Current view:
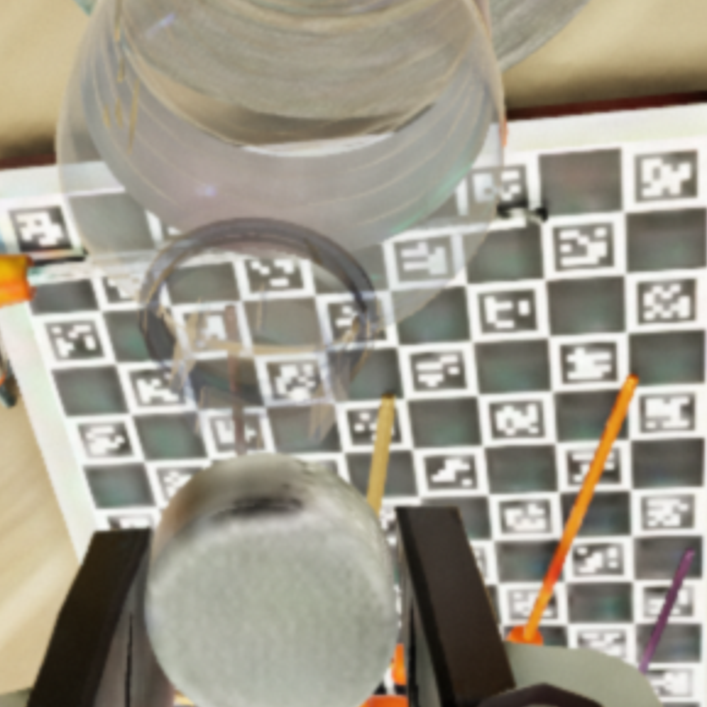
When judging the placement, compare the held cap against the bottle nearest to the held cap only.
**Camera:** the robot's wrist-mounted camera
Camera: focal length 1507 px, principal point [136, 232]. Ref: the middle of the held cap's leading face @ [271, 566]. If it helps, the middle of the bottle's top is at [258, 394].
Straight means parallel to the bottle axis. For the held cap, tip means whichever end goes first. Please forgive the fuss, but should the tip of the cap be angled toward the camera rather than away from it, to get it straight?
Yes
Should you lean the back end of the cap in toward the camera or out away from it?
away
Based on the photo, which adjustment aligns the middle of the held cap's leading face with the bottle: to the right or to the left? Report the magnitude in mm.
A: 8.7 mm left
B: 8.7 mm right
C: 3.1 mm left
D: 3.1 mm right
C
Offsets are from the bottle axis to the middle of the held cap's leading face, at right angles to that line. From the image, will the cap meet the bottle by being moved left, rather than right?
Yes
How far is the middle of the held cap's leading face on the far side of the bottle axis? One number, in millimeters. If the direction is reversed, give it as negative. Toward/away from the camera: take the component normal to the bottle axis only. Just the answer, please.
+2.2
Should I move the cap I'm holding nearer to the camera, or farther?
I should move it nearer.
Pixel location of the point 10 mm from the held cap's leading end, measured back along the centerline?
[268, 613]
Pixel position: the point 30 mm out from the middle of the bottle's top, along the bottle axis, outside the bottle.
[239, 592]
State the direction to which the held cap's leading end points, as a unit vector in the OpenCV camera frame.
[0.12, -0.27, 0.96]
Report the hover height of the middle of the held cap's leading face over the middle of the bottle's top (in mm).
24.2
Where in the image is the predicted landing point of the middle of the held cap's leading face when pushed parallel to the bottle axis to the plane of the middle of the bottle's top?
[283, 409]
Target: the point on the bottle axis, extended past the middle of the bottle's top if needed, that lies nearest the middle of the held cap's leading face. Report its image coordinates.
[243, 549]
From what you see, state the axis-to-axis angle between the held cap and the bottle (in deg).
21.4
